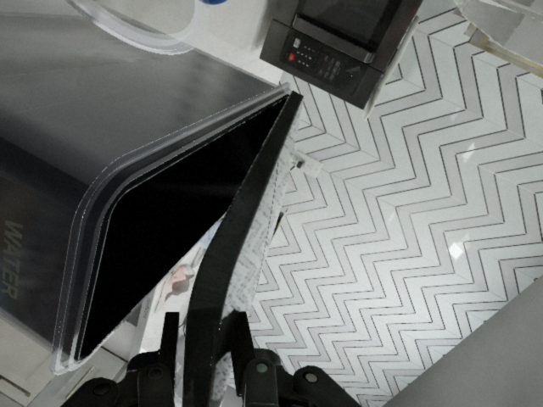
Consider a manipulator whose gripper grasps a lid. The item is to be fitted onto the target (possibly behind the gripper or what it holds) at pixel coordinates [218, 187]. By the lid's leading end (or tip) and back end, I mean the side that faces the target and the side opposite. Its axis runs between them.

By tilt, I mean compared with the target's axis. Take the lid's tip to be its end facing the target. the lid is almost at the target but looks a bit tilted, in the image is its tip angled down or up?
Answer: its tip is angled down.
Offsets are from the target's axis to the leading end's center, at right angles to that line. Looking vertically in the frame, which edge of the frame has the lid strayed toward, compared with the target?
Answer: The bottom edge
